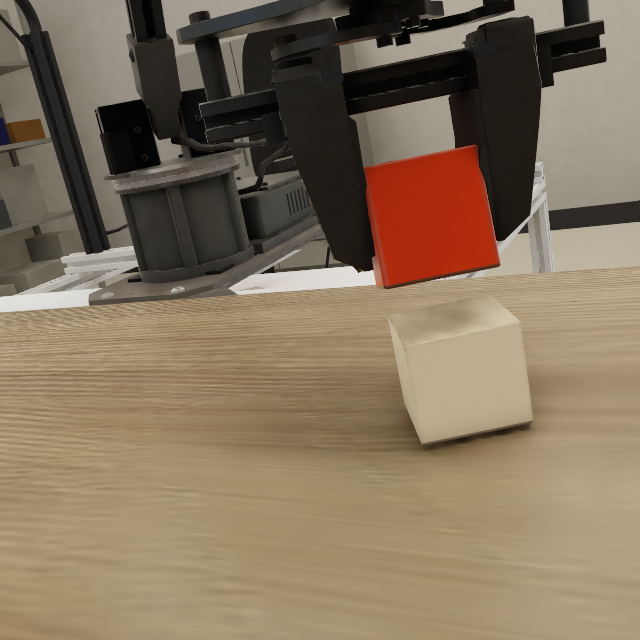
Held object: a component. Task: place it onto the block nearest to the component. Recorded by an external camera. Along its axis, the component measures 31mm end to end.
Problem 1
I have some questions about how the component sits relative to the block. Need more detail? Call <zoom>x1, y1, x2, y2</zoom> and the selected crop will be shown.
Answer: <zoom>320, 110, 590, 380</zoom>
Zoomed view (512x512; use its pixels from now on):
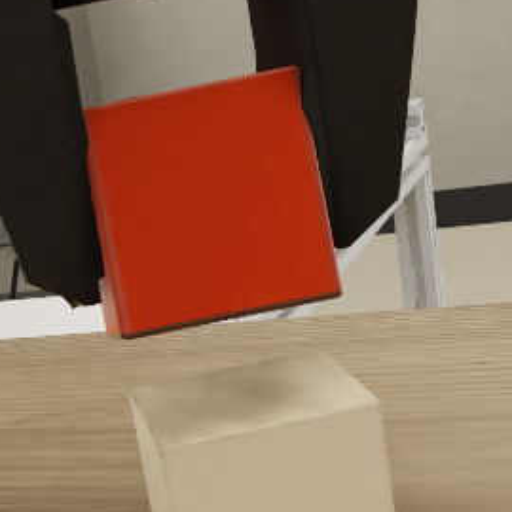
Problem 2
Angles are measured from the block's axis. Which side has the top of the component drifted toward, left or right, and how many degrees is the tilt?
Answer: Left, 2.1°
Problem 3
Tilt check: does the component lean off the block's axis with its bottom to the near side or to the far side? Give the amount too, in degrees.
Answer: Near side, 13.7°
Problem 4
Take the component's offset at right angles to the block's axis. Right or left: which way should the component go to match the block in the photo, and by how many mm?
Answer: Right, 2.2 mm
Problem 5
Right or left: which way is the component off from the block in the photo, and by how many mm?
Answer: Left, 2.2 mm
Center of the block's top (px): (245, 393)
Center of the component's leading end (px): (218, 320)
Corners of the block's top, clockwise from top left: (126, 387), (322, 347), (382, 399), (156, 445)
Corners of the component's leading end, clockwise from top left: (107, 340), (300, 301), (346, 296), (122, 341)
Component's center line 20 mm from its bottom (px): (190, 179)
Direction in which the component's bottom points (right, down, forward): [0.20, 0.98, 0.04]
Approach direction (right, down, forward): [0.20, 0.94, 0.28]
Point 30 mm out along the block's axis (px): (213, 186)
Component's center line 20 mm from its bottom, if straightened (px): (195, 180)
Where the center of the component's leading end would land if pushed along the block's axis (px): (230, 395)
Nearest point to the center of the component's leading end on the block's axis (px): (233, 317)
